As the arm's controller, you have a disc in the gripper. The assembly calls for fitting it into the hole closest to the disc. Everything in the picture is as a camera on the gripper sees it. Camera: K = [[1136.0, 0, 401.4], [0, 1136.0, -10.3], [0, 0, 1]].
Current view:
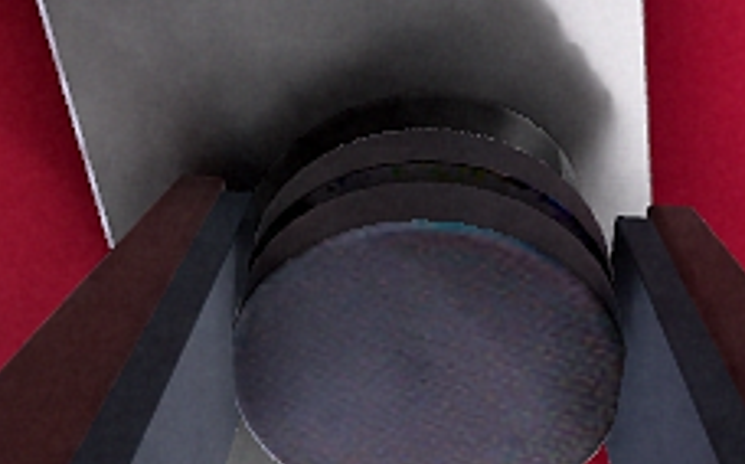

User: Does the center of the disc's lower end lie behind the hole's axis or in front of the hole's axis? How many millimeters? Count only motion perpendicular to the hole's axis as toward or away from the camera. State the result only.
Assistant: 0.7 mm in front
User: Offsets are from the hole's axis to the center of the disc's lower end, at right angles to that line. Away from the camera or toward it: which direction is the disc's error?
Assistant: Toward the camera.
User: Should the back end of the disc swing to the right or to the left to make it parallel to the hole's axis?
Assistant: right
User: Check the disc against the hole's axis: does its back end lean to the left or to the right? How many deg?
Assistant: 12° left
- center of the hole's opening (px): [414, 246]
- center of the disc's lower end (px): [429, 276]
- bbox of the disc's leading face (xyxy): [251, 127, 609, 407]
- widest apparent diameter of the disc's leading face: 358 px
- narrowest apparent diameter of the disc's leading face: 280 px
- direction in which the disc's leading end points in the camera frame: [0.05, -0.44, 0.89]
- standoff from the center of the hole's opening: 5.7 mm
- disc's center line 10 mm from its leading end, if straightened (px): [451, 351]
